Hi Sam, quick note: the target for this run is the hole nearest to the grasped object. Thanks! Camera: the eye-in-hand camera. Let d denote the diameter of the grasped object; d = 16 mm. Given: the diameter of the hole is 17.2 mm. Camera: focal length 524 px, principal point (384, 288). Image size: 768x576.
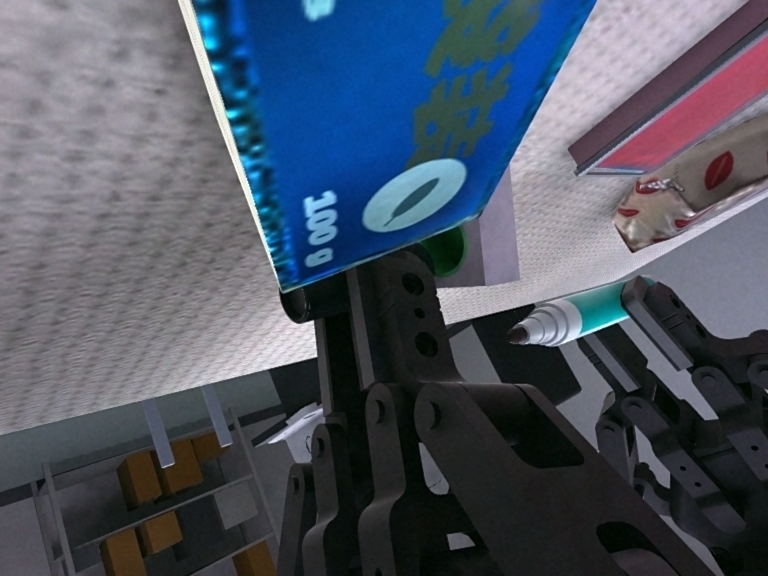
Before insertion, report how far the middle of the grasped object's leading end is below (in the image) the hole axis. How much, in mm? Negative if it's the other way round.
+5.9
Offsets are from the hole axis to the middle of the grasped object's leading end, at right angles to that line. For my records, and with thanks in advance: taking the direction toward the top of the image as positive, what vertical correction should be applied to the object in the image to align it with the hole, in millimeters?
+5.9 mm
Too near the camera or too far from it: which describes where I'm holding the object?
Too far from it.
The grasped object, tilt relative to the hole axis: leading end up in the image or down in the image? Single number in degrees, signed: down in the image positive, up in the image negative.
-5
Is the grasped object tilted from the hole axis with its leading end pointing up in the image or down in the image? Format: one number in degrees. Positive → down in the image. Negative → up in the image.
-5
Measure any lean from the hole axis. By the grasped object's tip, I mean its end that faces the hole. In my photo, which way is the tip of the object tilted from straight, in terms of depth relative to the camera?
Toward the camera
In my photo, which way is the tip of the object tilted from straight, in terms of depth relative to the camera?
Toward the camera
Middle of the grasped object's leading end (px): (416, 267)
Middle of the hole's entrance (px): (440, 244)
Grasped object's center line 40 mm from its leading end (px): (305, 294)
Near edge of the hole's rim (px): (463, 241)
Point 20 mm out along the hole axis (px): (394, 248)
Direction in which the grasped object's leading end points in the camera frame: [0.75, -0.20, 0.63]
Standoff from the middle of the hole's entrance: 3.7 mm
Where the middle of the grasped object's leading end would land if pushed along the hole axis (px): (424, 266)
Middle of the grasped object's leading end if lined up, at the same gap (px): (432, 245)
